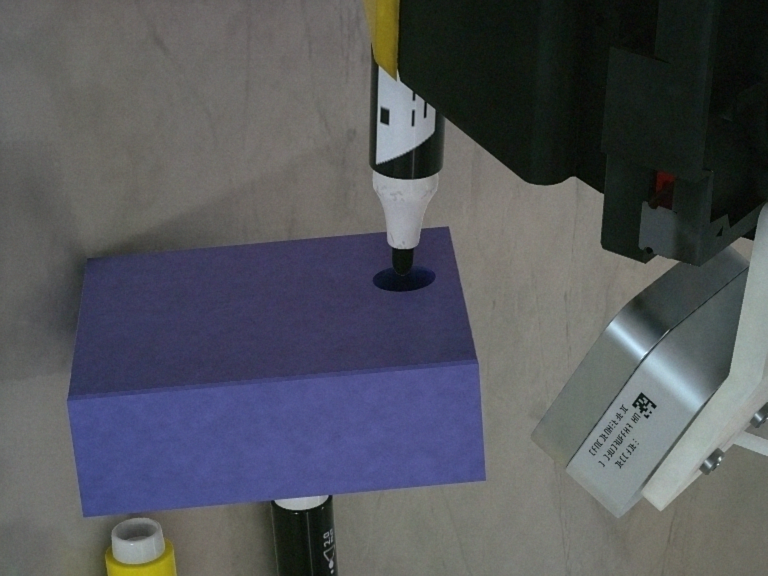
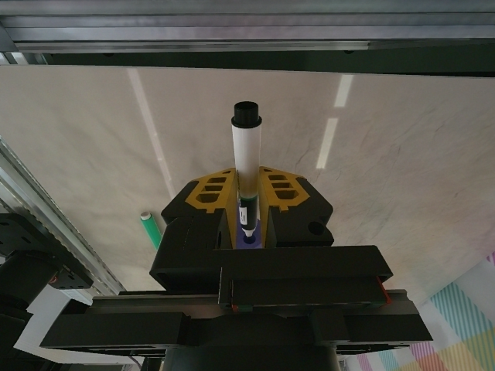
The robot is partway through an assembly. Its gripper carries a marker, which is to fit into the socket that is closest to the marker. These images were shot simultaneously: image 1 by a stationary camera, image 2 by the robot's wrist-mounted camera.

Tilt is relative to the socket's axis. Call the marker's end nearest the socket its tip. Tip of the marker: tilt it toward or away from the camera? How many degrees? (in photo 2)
Toward, 8°
